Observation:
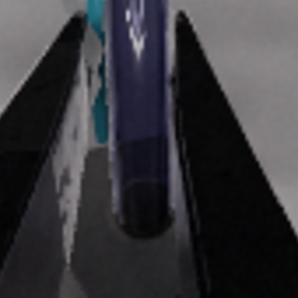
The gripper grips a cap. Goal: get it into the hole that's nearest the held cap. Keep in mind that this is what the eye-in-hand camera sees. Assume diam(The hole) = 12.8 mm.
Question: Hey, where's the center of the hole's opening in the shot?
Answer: (146,208)

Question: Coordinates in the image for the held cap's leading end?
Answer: (143,203)

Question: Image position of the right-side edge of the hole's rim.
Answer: (177,206)

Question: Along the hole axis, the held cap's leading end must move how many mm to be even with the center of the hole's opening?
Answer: 4.1 mm

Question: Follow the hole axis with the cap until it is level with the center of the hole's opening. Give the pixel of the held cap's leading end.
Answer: (143,220)

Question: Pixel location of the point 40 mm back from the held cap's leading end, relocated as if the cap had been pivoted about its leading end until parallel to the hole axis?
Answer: (141,19)

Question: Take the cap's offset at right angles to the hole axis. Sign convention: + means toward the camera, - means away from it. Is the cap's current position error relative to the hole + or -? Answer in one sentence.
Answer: The error is +.

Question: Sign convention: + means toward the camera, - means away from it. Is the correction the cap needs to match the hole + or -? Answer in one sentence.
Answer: The correction is -.

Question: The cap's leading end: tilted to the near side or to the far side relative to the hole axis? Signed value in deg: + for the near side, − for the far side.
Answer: -3

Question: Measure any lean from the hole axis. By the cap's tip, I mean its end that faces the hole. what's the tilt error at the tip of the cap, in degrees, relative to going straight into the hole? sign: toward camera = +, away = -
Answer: -3°
